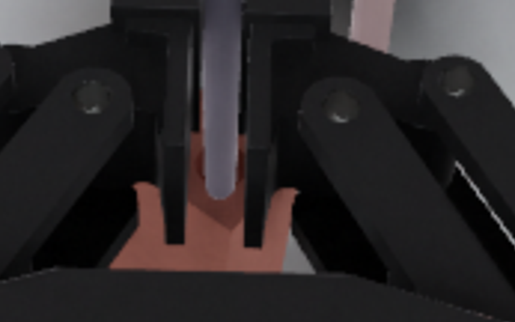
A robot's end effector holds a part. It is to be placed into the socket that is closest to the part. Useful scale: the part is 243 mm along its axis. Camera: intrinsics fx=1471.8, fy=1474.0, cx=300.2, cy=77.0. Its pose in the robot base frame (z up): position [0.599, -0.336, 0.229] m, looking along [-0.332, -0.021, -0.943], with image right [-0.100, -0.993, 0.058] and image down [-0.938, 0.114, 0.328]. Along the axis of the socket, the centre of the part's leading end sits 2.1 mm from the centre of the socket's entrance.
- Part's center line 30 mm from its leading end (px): (222, 27)
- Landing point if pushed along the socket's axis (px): (218, 200)
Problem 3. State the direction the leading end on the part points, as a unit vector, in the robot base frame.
[-0.84, 0.11, -0.53]
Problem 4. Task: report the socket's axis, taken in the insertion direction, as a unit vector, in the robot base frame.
[-0.83, 0.17, -0.53]
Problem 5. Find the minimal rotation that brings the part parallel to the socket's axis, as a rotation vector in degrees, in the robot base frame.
[2, 0, -3]
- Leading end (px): (220, 191)
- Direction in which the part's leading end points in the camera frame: [-0.05, 0.63, 0.78]
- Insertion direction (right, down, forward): [-0.11, 0.63, 0.77]
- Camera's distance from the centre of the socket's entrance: 18.3 cm
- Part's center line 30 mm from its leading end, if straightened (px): (240, 27)
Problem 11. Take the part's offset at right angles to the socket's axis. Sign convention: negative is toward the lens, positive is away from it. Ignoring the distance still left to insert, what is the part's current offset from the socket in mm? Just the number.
-5.4
